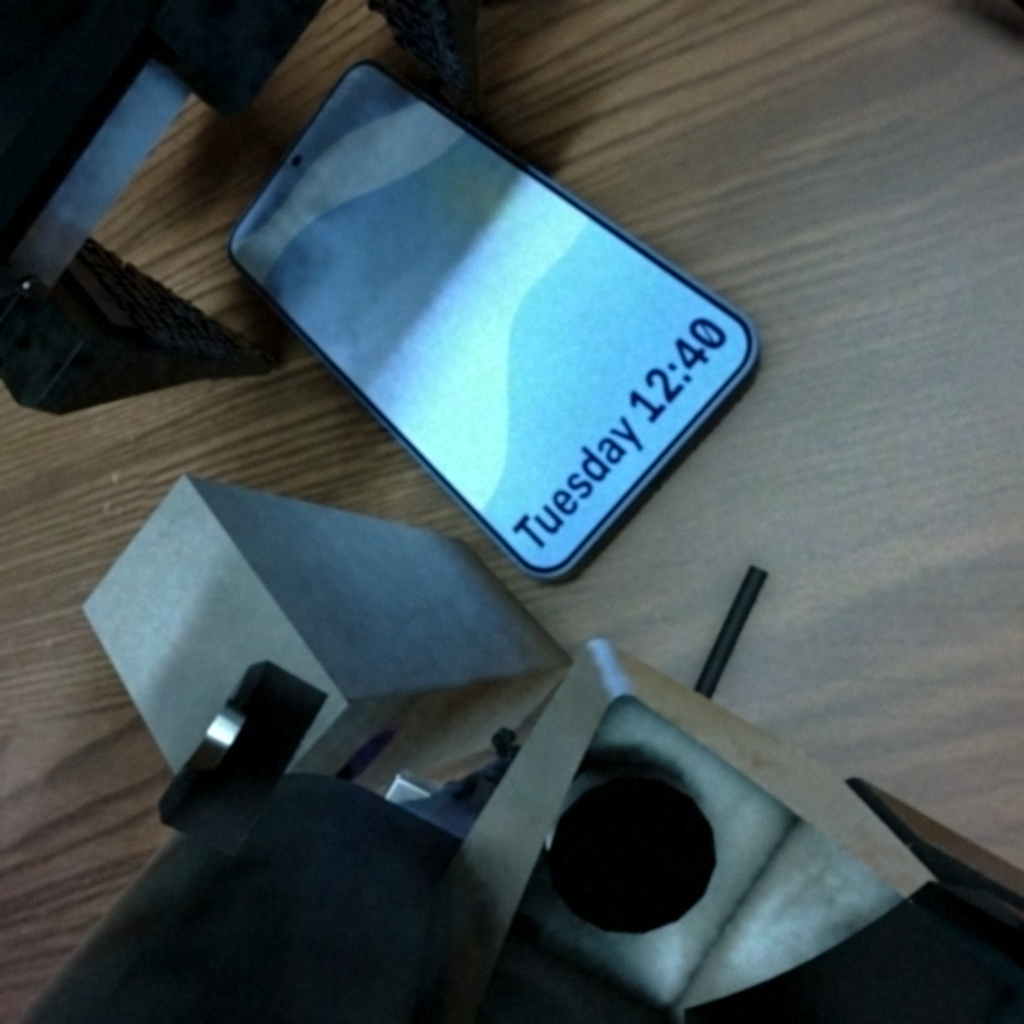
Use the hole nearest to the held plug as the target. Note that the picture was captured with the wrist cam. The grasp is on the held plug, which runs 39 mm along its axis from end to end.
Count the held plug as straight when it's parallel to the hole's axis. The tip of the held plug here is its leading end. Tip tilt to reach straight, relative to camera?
23° away from the camera.

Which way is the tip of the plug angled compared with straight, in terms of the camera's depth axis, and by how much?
Toward the camera, 23°

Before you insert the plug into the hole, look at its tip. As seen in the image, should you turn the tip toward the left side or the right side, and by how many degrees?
The right side, 26 degrees
